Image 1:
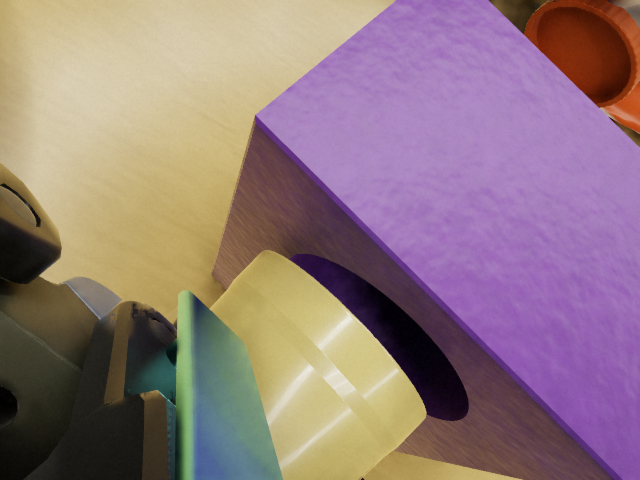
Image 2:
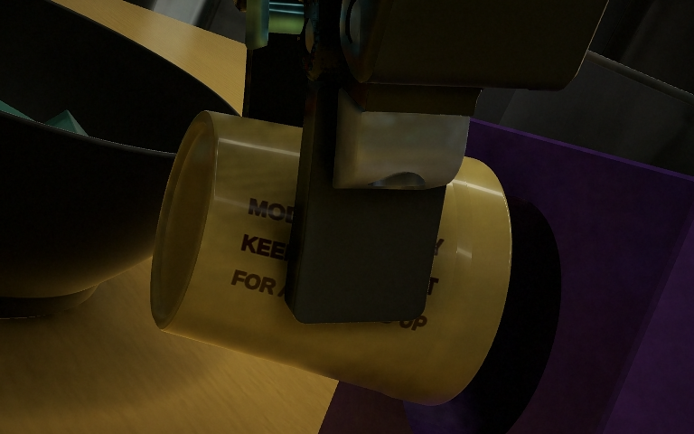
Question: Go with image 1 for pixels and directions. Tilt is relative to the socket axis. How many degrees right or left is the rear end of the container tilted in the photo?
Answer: 3° left.

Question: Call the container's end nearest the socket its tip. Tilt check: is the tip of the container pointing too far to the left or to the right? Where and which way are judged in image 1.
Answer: right

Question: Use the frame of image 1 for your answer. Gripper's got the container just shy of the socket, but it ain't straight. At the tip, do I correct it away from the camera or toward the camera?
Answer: Away

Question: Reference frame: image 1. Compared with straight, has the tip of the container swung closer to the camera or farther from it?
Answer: closer

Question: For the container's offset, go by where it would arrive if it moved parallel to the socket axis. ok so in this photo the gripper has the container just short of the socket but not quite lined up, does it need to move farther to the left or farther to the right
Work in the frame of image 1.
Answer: farther to the right

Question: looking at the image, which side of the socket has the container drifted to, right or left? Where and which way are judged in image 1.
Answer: left

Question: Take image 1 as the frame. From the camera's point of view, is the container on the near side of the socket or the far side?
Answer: The near side.
